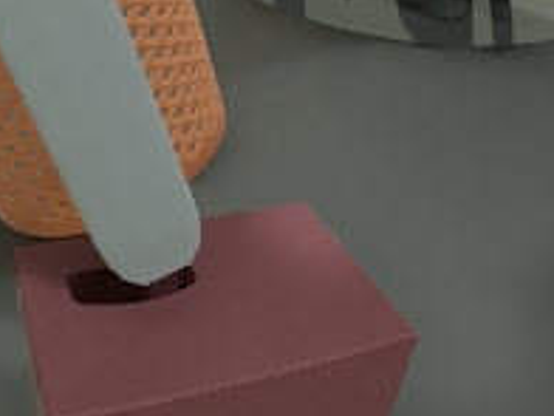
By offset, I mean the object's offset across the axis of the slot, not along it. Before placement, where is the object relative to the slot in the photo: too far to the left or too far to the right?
It's too far to the right.
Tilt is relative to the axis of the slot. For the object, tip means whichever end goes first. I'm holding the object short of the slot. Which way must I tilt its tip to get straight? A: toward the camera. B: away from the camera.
A
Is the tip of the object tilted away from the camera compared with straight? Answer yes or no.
yes
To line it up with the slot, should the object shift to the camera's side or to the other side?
the other side
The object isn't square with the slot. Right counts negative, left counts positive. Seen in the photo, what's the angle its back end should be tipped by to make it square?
-19°
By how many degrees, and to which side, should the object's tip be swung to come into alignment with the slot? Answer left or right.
19 degrees, left
